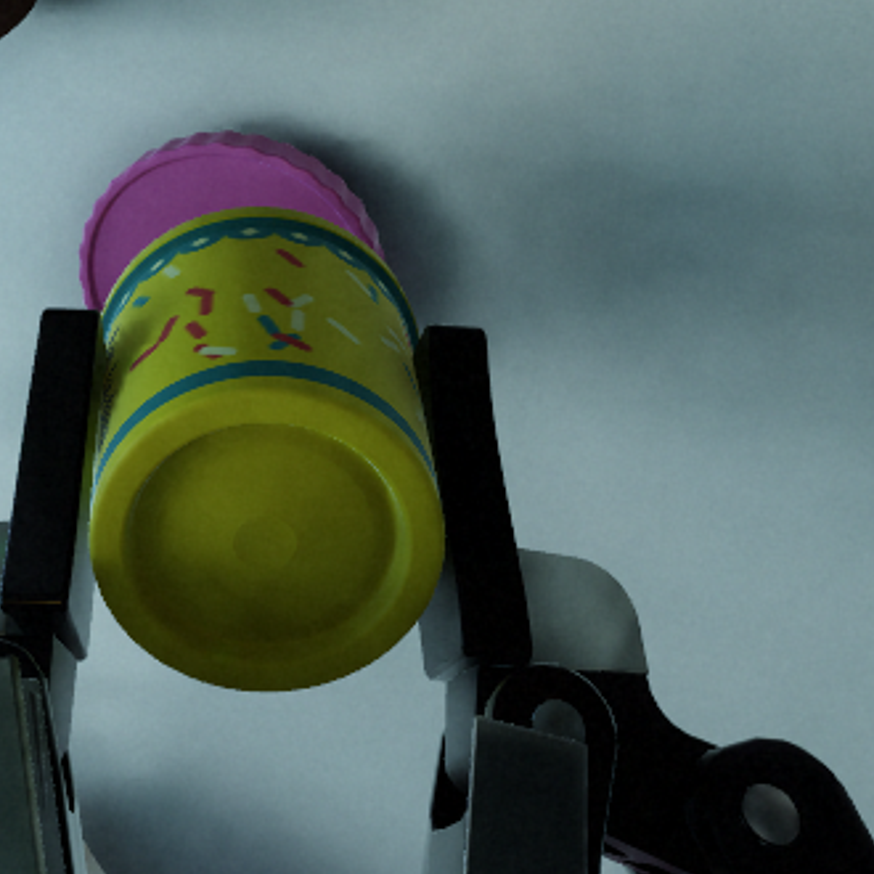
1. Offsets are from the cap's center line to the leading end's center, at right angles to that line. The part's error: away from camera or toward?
Toward the camera.
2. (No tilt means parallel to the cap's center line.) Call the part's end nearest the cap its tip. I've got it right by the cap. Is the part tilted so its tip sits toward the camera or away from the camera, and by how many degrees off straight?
Tip away from the camera, 12.1°
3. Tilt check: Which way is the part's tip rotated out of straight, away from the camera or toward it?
The tip is rotated 12.1° away from the camera.
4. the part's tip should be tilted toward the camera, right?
yes
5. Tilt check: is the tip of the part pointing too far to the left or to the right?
left
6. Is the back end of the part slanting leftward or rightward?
It slants rightward.
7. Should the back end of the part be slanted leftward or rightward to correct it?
It should be slanted leftward.
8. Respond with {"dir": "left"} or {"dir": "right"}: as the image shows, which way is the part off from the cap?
{"dir": "right"}
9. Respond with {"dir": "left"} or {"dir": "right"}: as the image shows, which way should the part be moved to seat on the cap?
{"dir": "left"}
